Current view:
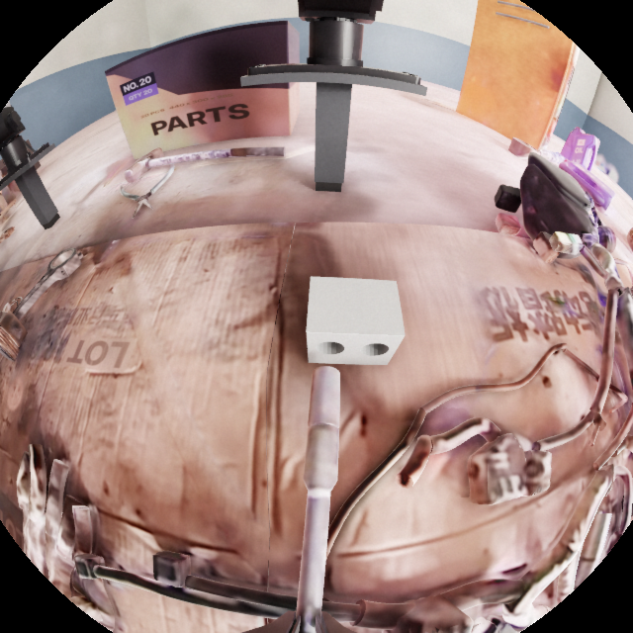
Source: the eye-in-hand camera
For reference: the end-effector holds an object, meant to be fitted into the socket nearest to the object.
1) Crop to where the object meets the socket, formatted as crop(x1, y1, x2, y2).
crop(250, 280, 440, 470)
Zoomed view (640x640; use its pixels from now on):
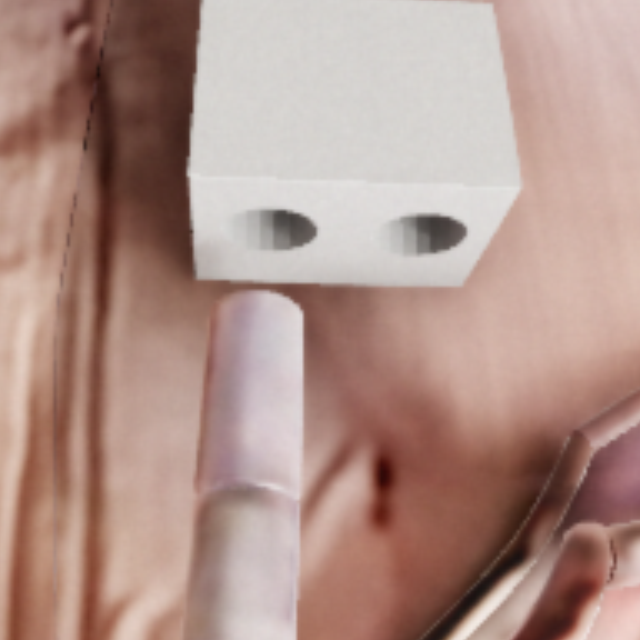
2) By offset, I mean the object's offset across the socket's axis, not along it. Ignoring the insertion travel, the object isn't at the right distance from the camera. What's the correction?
Bring it closer to the camera.
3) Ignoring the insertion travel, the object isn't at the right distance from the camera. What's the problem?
It's too far from the camera.
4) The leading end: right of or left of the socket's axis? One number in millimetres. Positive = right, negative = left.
-2
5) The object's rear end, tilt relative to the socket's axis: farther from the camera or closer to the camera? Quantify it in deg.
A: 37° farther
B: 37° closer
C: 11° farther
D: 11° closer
D
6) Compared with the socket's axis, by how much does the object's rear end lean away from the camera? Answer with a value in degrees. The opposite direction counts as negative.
-11
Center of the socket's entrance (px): (268, 230)
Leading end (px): (256, 314)
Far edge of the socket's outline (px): (268, 251)
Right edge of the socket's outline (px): (318, 232)
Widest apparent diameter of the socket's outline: 98 px
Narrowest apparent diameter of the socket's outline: 43 px
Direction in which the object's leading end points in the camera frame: [0.06, -0.71, 0.70]
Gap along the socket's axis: 16 mm
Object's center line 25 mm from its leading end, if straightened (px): (251, 438)
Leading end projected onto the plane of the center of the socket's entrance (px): (258, 240)
